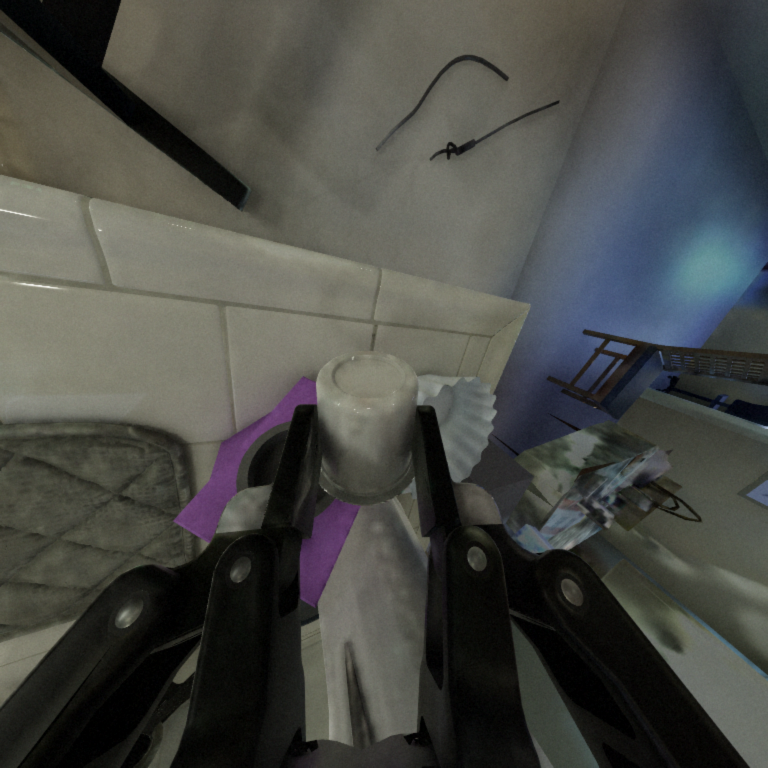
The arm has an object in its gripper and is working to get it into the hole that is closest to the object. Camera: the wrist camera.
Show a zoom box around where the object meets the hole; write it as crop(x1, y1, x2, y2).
crop(90, 280, 470, 660)
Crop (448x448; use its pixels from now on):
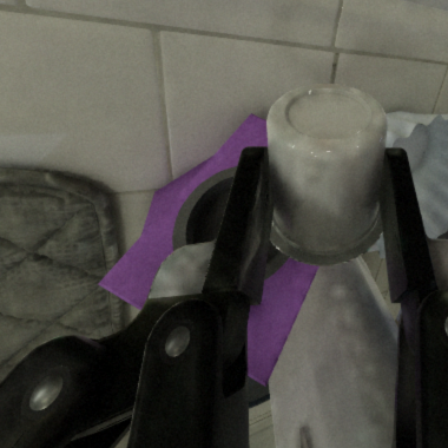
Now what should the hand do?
Tilt the object's tail end 16 deg towards the camera, pivoting on its leading end. Shift the object 36.7 mm left and 14.5 mm away from the camera. Then push it straight in.
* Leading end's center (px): (325, 201)
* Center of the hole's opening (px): (241, 219)
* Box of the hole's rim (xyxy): [185, 174, 292, 276]
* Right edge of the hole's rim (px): (291, 207)
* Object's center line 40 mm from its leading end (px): (328, 123)
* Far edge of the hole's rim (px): (237, 175)
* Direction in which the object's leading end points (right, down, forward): [-0.07, 0.78, 0.62]
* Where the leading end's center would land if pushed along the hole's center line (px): (319, 228)
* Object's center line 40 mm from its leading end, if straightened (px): (338, 151)
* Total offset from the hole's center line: 39.5 mm
